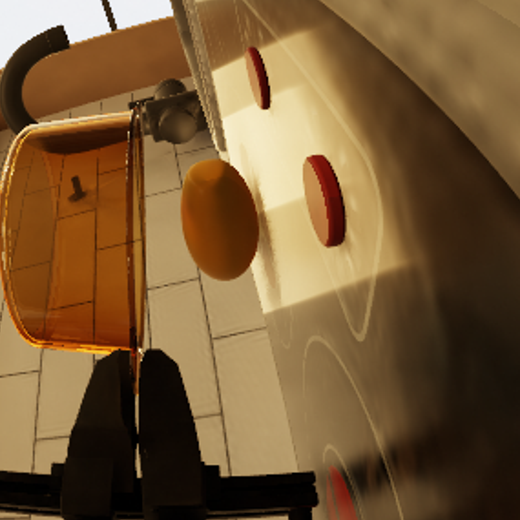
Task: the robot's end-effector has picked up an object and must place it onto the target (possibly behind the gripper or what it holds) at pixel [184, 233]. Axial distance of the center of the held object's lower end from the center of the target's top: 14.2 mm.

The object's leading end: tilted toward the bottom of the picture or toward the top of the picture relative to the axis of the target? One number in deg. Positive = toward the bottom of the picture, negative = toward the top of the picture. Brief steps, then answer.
Leading end at [141, 234]
30 mm back along its center line: [54, 235]
If it were straight, that would be at [59, 253]
The difference has a component of 18.3 px toward the top of the picture
At about 2.85 px/mm, that's 18.3 / 2.85 = 6.4 mm
Its rear end leans asin(6.4 / 30) = 12° that way, so its leading end points toward the bottom of the picture
Answer: 12

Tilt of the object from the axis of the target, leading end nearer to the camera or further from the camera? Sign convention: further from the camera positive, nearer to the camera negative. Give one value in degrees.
6
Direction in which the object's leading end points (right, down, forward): [1.00, -0.01, -0.05]
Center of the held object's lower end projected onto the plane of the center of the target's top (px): [181, 224]
